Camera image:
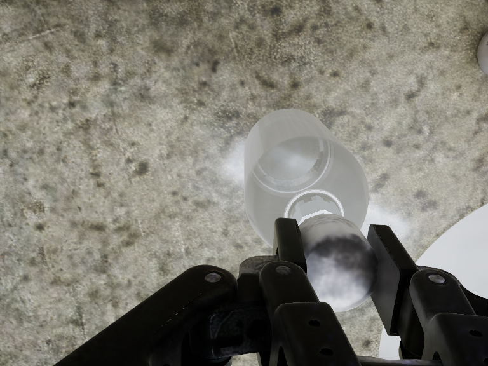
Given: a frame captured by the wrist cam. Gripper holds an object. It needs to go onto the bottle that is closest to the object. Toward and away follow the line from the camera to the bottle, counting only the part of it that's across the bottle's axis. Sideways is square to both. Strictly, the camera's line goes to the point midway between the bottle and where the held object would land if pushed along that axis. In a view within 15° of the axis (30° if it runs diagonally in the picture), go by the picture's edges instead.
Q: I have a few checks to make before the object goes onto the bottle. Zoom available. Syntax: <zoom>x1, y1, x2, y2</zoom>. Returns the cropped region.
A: <zoom>260, 190, 390, 320</zoom>
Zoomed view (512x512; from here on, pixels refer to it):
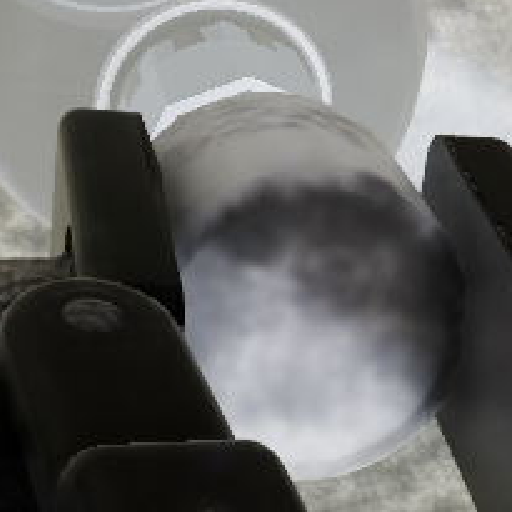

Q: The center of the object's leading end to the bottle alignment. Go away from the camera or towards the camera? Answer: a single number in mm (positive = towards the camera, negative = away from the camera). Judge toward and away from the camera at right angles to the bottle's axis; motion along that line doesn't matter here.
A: -2.8

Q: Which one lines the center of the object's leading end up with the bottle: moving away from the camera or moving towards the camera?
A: away

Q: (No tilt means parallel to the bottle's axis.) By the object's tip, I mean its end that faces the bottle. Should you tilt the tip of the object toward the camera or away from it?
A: toward

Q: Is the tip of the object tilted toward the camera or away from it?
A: away

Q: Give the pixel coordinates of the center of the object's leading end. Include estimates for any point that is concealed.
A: (262, 237)

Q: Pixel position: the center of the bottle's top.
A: (241, 182)

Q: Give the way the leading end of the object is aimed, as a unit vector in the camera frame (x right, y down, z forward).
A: [0.01, -0.22, 0.97]

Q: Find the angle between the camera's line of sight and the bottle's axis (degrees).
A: 24°

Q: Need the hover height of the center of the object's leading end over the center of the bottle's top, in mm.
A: 19.9 mm

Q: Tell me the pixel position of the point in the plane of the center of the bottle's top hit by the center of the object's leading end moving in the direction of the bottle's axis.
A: (232, 159)
